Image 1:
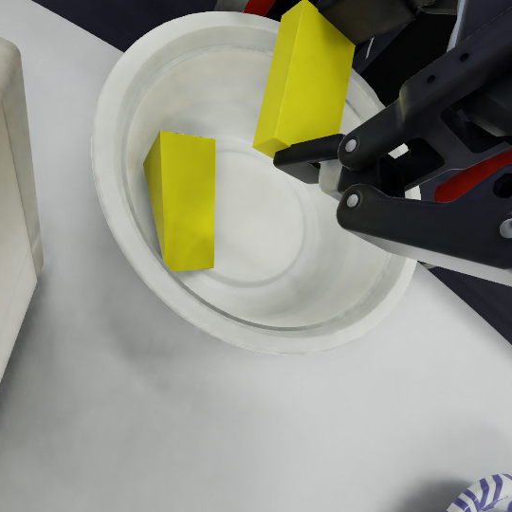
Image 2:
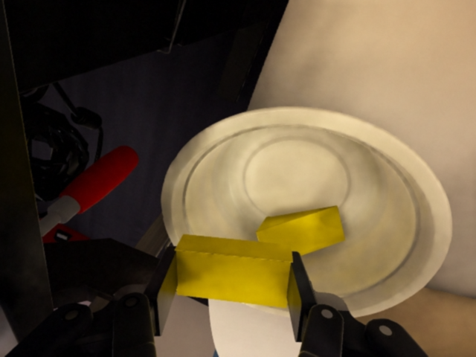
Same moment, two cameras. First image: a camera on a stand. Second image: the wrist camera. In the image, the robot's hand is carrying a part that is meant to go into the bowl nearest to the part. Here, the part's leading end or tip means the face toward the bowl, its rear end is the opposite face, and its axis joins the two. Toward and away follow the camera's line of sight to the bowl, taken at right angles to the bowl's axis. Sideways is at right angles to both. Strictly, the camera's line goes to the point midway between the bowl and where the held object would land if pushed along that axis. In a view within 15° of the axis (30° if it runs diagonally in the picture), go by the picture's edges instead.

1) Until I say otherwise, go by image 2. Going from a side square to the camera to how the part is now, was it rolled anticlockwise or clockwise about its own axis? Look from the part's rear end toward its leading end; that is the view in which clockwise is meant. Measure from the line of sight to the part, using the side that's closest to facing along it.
anticlockwise
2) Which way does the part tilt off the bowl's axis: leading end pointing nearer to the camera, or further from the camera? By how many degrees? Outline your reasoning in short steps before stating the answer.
Leading end at (235, 261)
10 mm back along its center line: (232, 273)
If it were straight, that would be at (230, 275)
The difference has a component of 2.7 px nearer to the camera
At about 1.13 px/mm, that's 2.7 / 1.13 = 2.4 mm
Its rear end leans asin(2.4 / 10) = 14° that way, so its leading end points further from the camera
Final answer: 14 deg further
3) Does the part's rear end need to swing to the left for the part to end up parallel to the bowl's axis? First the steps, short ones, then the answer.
Leading end at (235, 261)
10 mm back along its center line: (232, 273)
If it were straight, that would be at (230, 275)
The difference has a component of 2.1 px to the right
At about 1.87 px/mm, that's 2.1 / 1.87 = 1.1 mm
Its rear end leans asin(1.1 / 10) = 6° that way, so its leading end points to the left
Final answer: yes
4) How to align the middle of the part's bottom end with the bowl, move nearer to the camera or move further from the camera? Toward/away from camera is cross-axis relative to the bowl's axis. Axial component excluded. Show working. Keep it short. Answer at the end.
Image 2: leading end at (235, 261), bowl at (286, 242)
Image 1: leading end at (295, 98), bowl at (291, 174)
Let g be the gap along the axis, d the offset away from image 2's camera, and s the offset to the right in image 2
s ≈ -25.4 mm
In image 2 it looks 15.5 mm out along the axis: 0.73 g + 0.68 d + 0.08 s = 15.5
In image 1 it looks 21.2 mm out along the axis: 0.61 g - 0.39 d - 0.69 s = 21.2
Solving: g = 13.3 mm, d = 11.5 mm
Final answer: nearer
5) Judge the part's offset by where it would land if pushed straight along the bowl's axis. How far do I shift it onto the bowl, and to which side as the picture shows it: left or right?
25.4 mm to the right
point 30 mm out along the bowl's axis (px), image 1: (328, 142)
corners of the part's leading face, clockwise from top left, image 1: (281, 15), (331, 57), (308, 178), (251, 147)
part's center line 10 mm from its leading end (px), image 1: (310, 90)
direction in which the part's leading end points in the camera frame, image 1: [-0.67, 0.02, 0.74]
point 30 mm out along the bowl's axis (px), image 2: (279, 288)
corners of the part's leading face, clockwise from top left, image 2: (183, 233), (291, 244), (285, 287), (184, 276)
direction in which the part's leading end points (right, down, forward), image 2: [0.11, -0.35, 0.93]
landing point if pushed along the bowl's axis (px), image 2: (240, 243)
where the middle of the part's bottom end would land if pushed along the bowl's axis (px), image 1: (281, 115)
